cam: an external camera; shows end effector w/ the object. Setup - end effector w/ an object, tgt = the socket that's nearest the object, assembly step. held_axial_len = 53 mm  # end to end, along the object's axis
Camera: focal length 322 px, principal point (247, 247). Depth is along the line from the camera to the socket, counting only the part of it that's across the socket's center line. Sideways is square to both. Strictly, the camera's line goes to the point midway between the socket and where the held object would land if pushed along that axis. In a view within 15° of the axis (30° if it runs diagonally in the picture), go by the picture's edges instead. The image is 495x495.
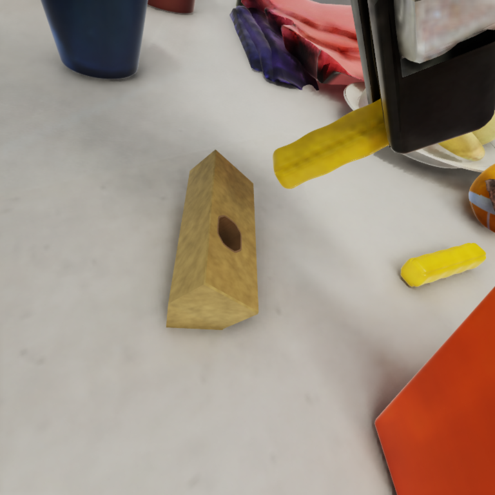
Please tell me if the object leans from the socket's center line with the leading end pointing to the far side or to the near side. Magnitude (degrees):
Near side, 6 degrees
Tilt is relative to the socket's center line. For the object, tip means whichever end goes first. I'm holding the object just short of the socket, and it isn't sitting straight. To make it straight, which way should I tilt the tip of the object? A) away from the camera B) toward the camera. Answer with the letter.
A
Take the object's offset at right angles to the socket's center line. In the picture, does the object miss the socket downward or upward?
It misses upward in the picture.
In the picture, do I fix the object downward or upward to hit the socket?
Fix it downward in the picture.
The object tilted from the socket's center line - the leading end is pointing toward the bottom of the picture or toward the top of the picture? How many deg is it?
Up, 9 degrees
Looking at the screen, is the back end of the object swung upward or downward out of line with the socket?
downward
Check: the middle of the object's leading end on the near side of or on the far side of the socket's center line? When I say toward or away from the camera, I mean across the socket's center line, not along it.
Near side
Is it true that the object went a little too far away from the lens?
No
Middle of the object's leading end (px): (277, 172)
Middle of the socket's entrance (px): (229, 233)
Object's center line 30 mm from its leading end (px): (376, 125)
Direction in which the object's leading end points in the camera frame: [-0.86, 0.33, 0.39]
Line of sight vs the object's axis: 77 degrees
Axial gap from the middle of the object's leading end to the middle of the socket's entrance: 30 mm
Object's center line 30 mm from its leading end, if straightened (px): (369, 109)
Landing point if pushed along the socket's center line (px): (210, 218)
